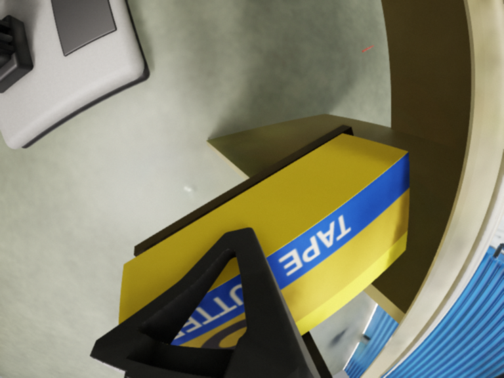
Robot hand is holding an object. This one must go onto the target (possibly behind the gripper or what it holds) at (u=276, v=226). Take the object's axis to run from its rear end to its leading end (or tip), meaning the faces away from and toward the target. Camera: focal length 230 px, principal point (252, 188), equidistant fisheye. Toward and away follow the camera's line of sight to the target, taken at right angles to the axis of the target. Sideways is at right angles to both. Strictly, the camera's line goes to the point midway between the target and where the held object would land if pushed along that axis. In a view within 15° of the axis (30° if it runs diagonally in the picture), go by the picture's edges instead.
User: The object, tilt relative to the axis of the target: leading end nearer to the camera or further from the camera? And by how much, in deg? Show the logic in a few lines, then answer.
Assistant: Leading end at (263, 242)
50 mm back along its center line: (300, 289)
If it were straight, that would be at (301, 291)
The difference has a component of 1.3 px nearer to the camera
At about 0.92 px/mm, that's 1.3 / 0.92 = 1.4 mm
Its rear end leans asin(1.4 / 50) = 2° that way, so its leading end points further from the camera
So: further, 2°
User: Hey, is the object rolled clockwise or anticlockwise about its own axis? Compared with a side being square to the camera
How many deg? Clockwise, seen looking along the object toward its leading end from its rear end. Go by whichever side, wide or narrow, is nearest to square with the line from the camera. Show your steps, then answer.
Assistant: Across its leading end, its midline runs from (162, 300) to (352, 181)
Square to the camera, that would run from (171, 306) to (350, 171)
So it's rolled about 7° clockwise
So: clockwise, 7°
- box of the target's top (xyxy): [134, 123, 367, 314]
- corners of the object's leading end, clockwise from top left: (123, 264), (342, 133), (358, 218), (193, 325)
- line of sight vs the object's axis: 42°
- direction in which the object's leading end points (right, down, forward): [-0.37, -0.35, 0.86]
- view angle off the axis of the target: 43°
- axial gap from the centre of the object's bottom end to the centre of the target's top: 10.3 mm
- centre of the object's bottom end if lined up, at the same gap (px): (282, 233)
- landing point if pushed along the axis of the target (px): (257, 234)
